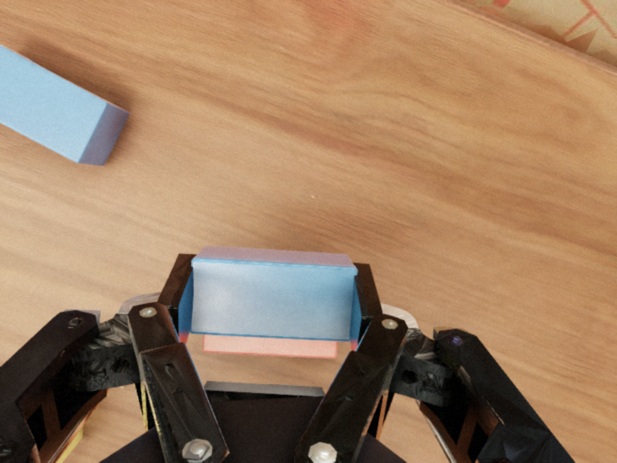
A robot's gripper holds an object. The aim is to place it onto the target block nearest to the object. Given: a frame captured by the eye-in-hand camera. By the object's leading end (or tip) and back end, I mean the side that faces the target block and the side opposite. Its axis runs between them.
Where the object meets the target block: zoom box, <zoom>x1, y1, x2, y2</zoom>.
<zoom>150, 160, 430, 440</zoom>
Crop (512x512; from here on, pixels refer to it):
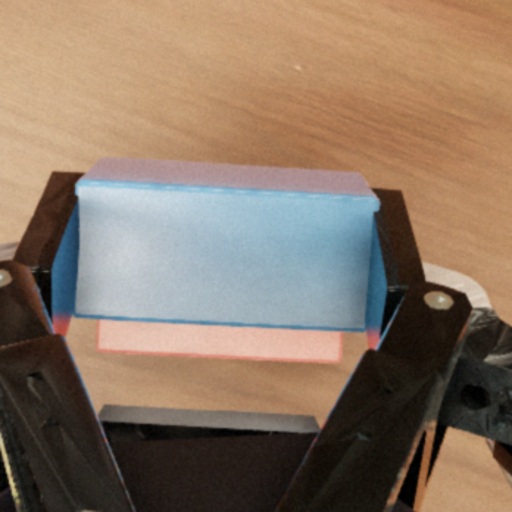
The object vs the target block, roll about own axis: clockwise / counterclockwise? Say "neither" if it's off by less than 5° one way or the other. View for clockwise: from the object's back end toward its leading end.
neither
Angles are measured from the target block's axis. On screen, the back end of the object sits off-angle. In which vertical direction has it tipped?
Down
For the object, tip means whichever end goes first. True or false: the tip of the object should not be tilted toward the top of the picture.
True
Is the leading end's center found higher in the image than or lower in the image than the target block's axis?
higher
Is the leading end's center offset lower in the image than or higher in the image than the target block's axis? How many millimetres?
higher, 20.7 mm
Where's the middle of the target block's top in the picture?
(221, 300)
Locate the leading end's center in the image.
(228, 224)
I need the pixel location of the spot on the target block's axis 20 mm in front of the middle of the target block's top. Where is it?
(216, 326)
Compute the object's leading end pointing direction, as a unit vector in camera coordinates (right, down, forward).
[-0.05, -0.12, 0.99]
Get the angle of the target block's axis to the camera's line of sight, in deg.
16°
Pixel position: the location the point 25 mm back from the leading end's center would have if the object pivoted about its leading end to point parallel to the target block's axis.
(222, 248)
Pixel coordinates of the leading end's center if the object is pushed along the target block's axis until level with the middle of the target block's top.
(230, 215)
